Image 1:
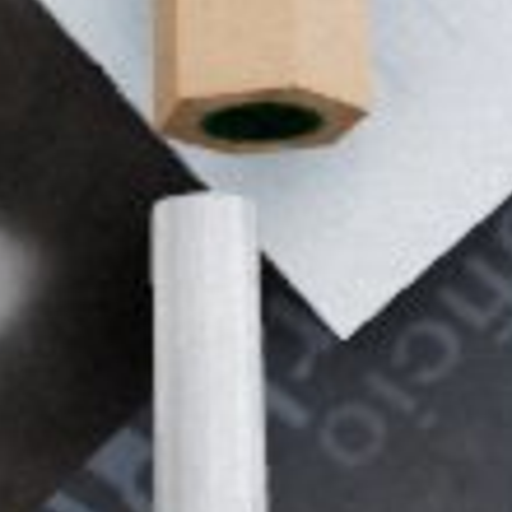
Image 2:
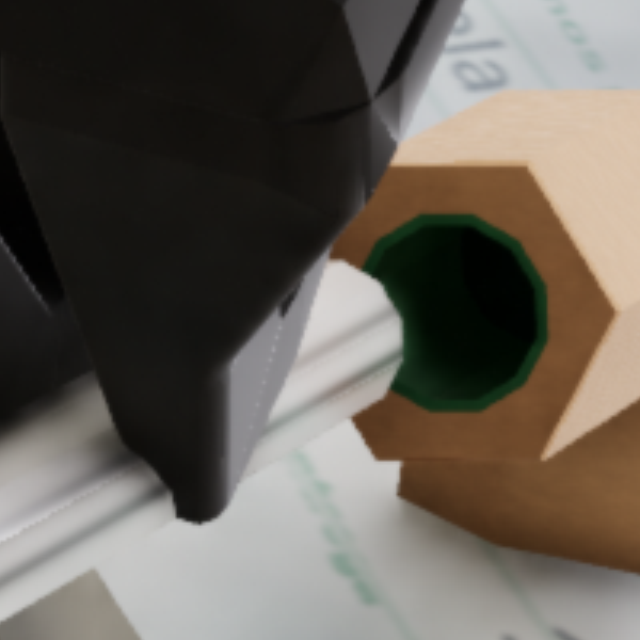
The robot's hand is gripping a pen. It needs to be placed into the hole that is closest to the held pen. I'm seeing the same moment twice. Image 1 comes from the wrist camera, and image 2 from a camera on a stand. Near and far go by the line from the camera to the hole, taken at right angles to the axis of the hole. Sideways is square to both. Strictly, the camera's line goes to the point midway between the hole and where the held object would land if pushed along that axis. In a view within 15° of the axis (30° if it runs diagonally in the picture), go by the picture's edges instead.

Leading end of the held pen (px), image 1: x=204, y=207
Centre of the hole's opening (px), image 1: x=261, y=123
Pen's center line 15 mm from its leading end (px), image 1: x=208, y=361
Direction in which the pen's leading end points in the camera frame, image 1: [-0.02, -0.96, 0.27]
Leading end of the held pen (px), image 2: x=325, y=339
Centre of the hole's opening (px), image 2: x=450, y=312
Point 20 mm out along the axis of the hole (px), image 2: x=365, y=361
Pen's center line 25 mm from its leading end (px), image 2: x=214, y=401
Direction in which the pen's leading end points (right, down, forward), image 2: [0.20, -0.17, 0.96]
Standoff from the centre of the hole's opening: 7.8 mm
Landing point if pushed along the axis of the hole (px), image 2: x=358, y=320
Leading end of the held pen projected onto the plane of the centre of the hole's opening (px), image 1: x=203, y=131

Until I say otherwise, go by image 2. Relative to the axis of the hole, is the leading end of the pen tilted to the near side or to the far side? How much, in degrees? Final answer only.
0°

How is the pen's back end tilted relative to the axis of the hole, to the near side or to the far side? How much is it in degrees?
0°

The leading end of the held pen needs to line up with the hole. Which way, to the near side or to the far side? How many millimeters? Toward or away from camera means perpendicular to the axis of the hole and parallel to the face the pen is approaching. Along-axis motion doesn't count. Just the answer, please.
5.5 mm to the near side

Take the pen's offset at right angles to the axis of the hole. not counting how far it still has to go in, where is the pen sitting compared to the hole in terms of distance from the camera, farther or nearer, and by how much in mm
farther, 5.5 mm

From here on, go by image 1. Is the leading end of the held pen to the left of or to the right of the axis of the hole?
Left

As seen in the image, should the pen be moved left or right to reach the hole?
Right
